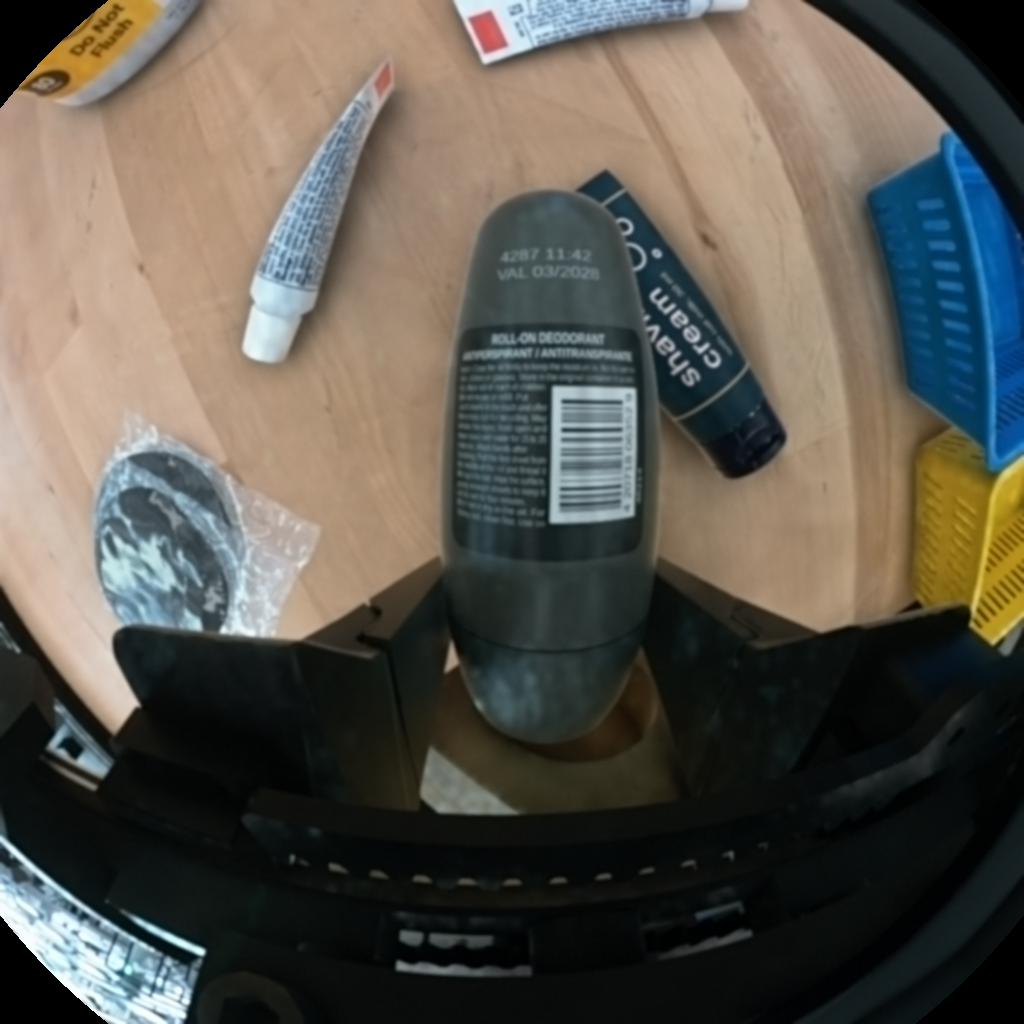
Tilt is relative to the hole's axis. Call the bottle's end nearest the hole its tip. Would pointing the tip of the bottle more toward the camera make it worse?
Yes
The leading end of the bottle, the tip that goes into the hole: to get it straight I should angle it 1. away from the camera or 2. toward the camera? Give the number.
1
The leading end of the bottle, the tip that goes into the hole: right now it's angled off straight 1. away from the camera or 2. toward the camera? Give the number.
2
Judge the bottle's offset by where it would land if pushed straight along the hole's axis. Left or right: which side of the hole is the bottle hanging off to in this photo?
left
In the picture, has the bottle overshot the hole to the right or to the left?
It has overshot to the left.
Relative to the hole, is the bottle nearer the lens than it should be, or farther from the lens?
Nearer
